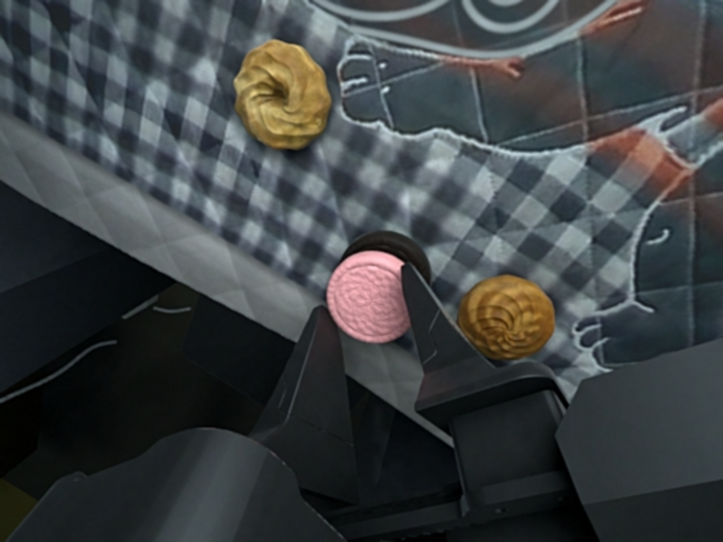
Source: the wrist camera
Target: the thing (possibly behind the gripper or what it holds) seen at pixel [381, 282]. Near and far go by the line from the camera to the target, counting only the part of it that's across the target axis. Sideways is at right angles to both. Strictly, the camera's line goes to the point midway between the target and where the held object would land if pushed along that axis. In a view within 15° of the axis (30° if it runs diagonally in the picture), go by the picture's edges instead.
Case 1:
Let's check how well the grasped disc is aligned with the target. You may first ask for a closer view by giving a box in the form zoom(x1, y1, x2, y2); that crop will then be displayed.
zoom(240, 220, 450, 430)
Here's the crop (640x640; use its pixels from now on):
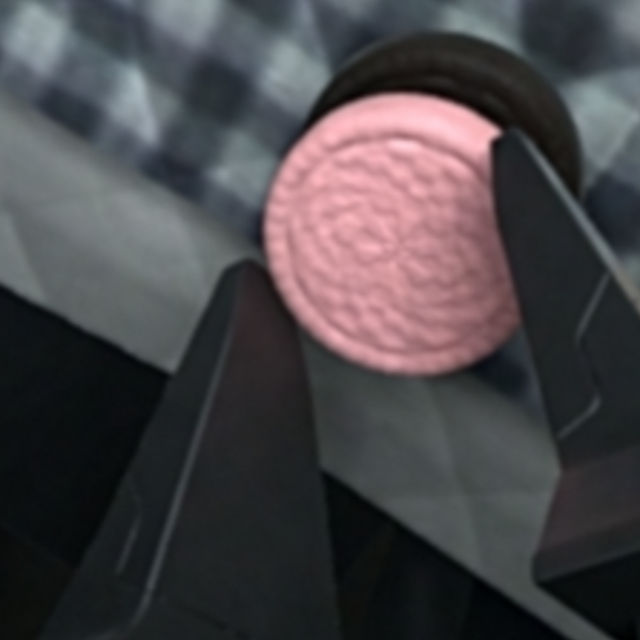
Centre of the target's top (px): (431, 188)
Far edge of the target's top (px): (377, 295)

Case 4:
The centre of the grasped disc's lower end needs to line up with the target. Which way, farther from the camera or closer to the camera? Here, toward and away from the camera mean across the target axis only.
Closer

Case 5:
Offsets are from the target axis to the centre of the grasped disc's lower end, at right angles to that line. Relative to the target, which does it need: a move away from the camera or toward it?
toward
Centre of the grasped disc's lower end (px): (412, 224)

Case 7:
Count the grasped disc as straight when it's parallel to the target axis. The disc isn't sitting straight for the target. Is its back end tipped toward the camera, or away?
Toward

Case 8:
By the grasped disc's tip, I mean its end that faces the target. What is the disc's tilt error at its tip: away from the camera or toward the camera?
The tip is off by 4.9° away from the camera.
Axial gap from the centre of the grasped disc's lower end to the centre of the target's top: 2 mm
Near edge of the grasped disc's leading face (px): (470, 108)
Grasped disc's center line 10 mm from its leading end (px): (396, 251)
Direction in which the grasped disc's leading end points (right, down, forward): [0.24, -0.32, 0.92]
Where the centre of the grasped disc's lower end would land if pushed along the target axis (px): (415, 217)
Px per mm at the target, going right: 7.0
